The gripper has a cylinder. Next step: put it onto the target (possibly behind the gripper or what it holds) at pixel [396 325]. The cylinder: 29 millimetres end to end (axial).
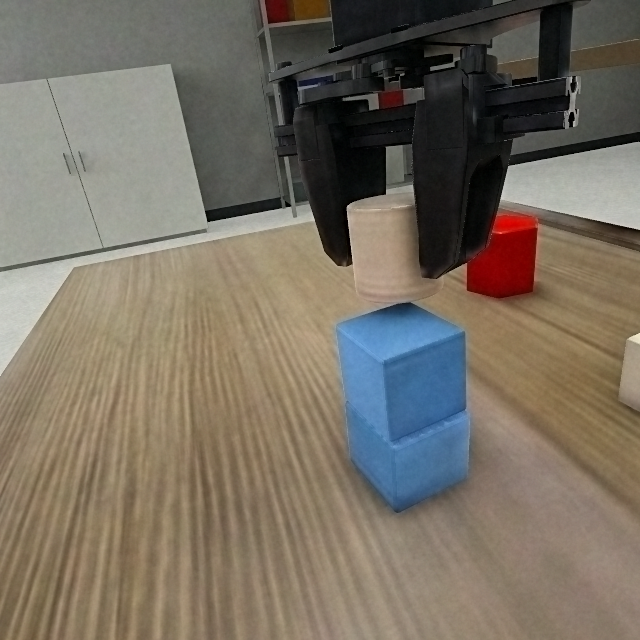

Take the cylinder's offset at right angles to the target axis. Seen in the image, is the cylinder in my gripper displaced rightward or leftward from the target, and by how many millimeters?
Rightward, 1.6 mm
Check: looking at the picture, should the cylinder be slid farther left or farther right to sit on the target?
Farther left
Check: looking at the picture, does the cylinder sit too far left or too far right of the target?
Too far right
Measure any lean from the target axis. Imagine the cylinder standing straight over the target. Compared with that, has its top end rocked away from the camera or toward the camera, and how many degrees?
Away from the camera, 3 degrees.
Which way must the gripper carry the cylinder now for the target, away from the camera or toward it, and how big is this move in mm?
Toward the camera, 19.6 mm.
